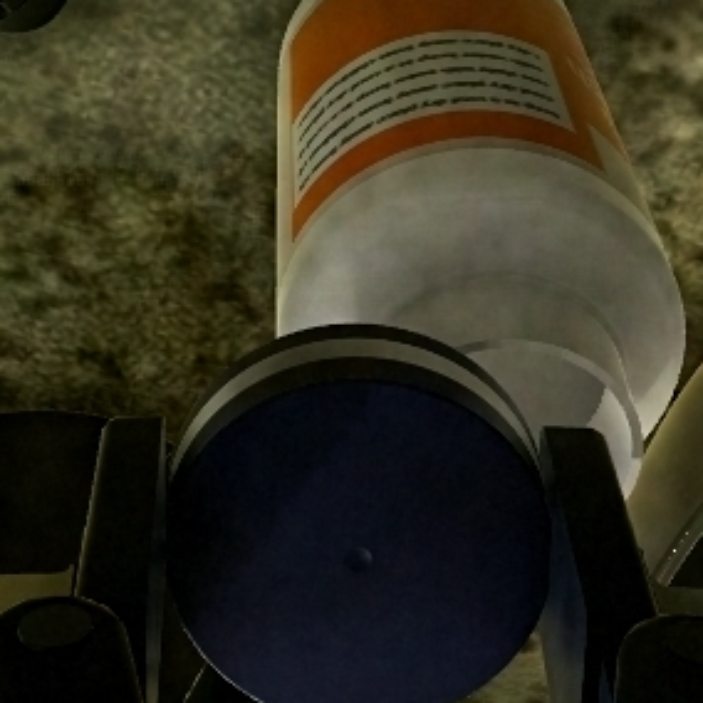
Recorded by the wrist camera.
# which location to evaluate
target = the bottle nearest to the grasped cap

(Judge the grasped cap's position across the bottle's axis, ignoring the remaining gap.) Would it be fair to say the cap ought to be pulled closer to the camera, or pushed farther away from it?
pushed
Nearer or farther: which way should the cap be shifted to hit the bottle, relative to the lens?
Farther
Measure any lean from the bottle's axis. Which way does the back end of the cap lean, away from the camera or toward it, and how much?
Toward the camera, 12 degrees.
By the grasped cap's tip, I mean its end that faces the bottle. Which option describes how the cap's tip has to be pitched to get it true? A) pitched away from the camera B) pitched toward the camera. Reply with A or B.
B
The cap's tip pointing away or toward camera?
away
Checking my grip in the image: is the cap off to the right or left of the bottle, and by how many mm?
Left, 16.3 mm
